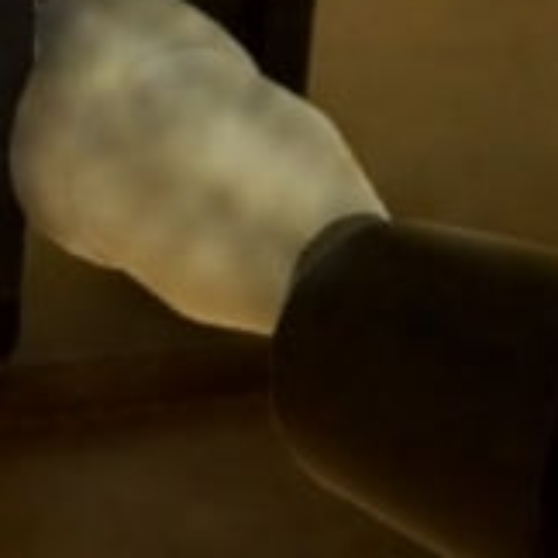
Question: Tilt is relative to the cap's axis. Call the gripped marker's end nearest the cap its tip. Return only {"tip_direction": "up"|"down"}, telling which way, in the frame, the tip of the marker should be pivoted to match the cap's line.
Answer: {"tip_direction": "up"}
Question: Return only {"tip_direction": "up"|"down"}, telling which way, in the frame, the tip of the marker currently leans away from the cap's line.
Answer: {"tip_direction": "down"}
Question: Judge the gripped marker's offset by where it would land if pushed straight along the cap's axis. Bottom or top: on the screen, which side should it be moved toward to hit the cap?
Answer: bottom
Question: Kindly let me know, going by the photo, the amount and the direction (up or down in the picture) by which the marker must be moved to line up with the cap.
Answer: Down, 3.3 mm
